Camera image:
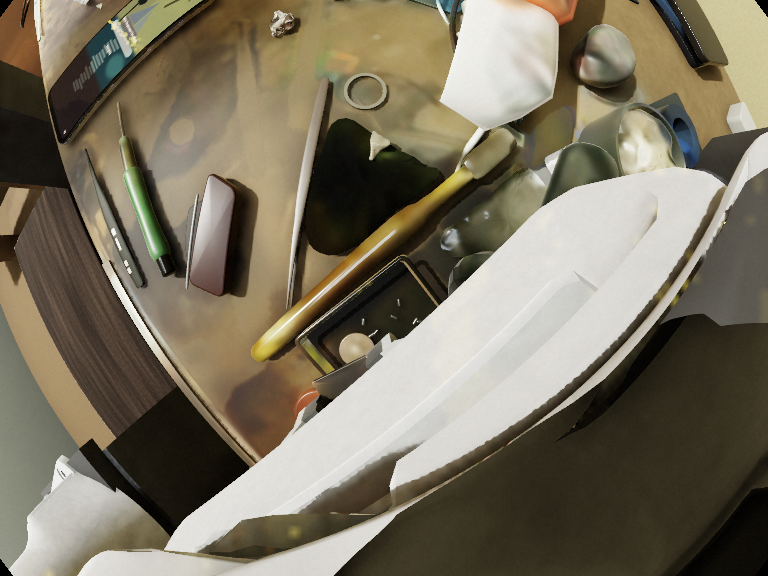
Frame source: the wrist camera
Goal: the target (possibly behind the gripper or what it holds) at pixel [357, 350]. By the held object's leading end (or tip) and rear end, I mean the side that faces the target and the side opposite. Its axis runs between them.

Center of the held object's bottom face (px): [349, 379]
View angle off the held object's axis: 25°
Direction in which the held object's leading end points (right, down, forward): [-0.07, -0.16, 0.99]
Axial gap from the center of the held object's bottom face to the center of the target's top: 33 mm
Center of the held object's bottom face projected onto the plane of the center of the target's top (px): [352, 354]
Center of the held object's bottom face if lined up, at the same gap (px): [355, 374]

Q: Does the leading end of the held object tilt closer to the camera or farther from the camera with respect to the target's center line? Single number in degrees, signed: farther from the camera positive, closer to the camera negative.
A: 0

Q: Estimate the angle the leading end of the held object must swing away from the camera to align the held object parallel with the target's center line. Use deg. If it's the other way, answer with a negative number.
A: 0

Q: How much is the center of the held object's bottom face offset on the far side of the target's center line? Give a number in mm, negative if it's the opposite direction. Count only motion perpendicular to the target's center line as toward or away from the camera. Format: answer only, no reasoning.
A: +3

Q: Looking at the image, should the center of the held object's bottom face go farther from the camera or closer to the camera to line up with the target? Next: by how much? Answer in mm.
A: Closer, 3 mm
